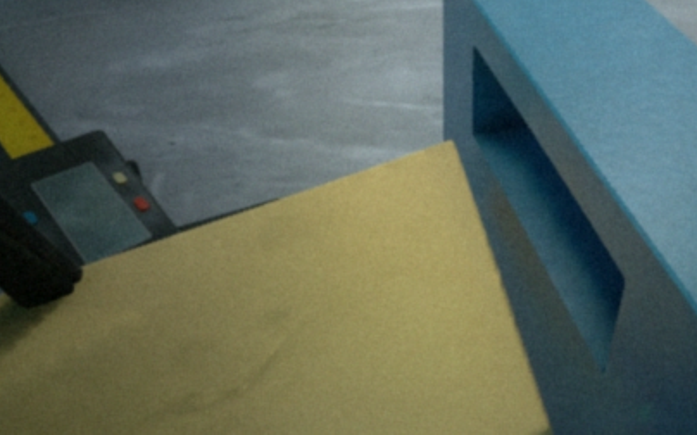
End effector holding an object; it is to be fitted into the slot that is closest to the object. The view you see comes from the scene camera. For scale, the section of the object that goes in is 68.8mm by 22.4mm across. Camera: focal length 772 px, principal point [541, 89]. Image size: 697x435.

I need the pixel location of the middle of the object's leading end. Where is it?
[507, 291]
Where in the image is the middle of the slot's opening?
[530, 187]
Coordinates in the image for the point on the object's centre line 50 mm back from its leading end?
[231, 393]
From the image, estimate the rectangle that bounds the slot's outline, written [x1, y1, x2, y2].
[471, 41, 625, 382]
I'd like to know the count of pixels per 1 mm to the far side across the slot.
1.8
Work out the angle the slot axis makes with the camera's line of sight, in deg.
72 deg
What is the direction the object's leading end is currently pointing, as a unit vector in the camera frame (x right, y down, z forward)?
[0.94, -0.31, 0.13]
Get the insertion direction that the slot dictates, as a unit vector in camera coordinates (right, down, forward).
[0.93, -0.15, 0.35]
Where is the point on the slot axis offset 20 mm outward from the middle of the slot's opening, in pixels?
[422, 209]
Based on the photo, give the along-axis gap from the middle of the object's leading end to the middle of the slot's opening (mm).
6.8 mm
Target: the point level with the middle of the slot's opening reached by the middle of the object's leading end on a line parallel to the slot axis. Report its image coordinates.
[542, 282]
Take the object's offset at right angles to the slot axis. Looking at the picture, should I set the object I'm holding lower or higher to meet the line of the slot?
higher
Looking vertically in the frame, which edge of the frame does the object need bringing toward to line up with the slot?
The top edge
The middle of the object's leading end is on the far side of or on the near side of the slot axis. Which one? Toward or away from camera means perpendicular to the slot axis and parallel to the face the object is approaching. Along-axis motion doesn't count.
far side
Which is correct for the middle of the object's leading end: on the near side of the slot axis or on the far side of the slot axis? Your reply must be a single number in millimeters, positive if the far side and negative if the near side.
5.6
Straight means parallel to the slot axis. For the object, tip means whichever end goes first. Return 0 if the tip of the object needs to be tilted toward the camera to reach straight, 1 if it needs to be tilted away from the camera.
1
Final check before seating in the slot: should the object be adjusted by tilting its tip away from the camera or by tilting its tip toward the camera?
It should be adjusted by tilting its tip 14° away from the camera.
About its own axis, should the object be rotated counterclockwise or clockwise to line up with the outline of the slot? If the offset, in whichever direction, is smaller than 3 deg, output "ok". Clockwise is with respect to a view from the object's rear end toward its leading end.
ok
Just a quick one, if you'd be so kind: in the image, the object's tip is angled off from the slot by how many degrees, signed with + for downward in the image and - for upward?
-7°
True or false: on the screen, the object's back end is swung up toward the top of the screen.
False
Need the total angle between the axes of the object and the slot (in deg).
15 deg
